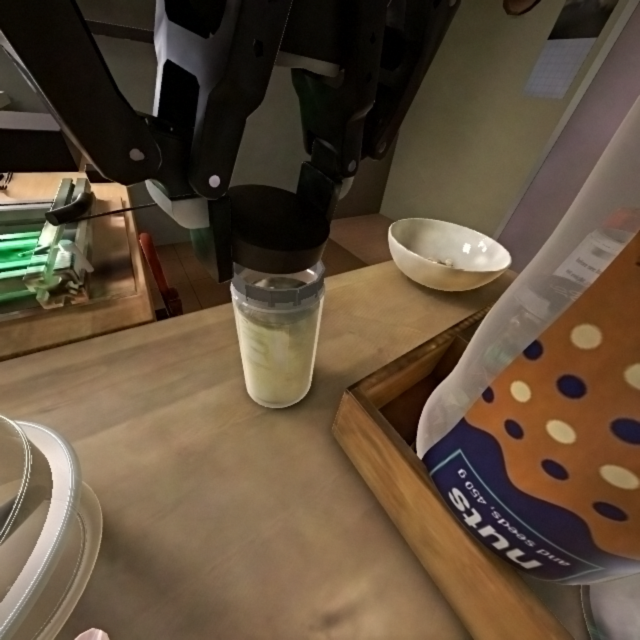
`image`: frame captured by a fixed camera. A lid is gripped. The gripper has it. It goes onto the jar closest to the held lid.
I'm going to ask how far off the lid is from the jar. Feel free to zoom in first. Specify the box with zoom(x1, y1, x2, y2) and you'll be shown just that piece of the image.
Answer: zoom(160, 140, 380, 360)
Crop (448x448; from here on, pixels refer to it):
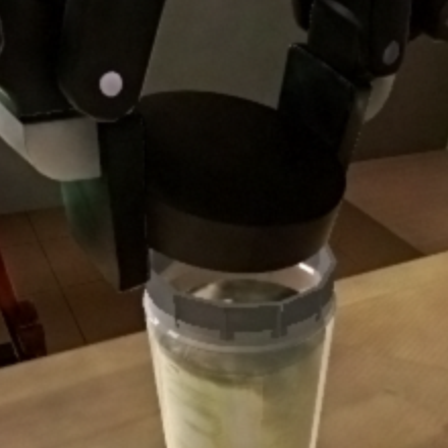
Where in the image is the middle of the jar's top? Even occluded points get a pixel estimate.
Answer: [242, 252]
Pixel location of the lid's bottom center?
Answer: [224, 200]
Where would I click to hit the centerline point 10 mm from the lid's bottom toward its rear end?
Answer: [230, 162]
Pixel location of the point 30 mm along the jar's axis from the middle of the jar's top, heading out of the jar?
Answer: [242, 122]
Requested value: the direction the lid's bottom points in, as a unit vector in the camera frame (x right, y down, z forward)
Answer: [-0.27, 0.59, 0.76]
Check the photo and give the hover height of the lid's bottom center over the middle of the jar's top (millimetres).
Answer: 10.9
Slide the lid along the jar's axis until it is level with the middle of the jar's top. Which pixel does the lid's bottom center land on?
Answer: [226, 241]
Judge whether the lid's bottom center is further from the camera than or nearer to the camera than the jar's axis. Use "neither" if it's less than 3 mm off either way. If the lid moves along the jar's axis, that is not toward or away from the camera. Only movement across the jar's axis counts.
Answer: Further
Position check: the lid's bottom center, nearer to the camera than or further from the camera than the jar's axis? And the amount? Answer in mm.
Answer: 5.2 mm further
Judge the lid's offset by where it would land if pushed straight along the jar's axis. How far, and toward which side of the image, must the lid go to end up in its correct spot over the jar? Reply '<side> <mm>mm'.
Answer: right 4.0mm
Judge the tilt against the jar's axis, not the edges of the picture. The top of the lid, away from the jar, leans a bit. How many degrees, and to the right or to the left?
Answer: 8° to the right
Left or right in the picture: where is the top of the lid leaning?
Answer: Right
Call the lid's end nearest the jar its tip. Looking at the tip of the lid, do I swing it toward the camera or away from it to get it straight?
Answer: Toward
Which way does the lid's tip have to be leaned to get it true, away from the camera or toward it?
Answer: Toward
